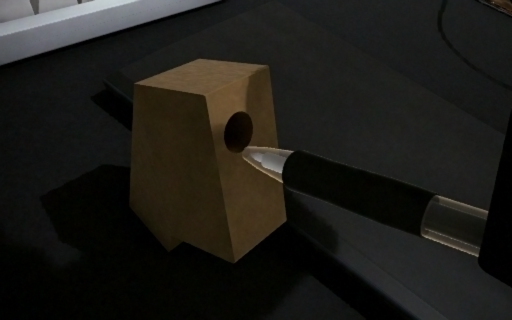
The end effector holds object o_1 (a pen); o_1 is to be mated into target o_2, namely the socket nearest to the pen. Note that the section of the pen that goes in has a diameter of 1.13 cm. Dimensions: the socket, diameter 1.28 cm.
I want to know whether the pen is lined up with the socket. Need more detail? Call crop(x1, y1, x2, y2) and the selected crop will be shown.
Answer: crop(180, 30, 370, 220)
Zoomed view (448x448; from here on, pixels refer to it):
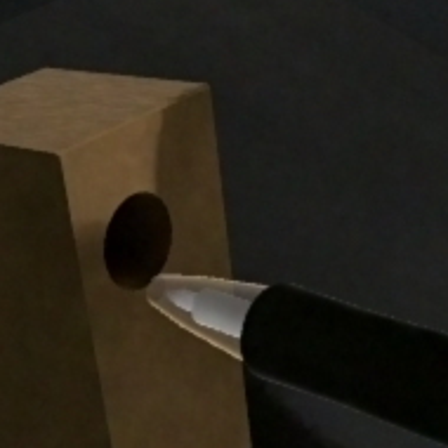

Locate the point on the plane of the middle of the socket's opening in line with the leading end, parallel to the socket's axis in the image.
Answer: (120, 280)

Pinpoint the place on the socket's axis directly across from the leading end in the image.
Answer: (174, 249)

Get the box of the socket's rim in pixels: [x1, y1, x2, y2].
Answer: [103, 191, 172, 291]

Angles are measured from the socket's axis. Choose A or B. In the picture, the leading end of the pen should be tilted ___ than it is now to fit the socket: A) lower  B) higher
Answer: A

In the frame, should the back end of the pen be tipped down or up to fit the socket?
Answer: up

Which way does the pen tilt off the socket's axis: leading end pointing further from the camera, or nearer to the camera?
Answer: Nearer

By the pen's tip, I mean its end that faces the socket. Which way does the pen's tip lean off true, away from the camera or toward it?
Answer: Toward

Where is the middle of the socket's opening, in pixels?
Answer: (138, 241)

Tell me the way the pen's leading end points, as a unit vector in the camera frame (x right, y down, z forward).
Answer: [-0.77, -0.27, 0.58]

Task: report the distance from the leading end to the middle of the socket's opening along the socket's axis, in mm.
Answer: 6.0 mm

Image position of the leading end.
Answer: (155, 289)

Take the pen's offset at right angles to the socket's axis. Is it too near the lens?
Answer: Yes

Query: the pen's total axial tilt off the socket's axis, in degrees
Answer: 4 deg
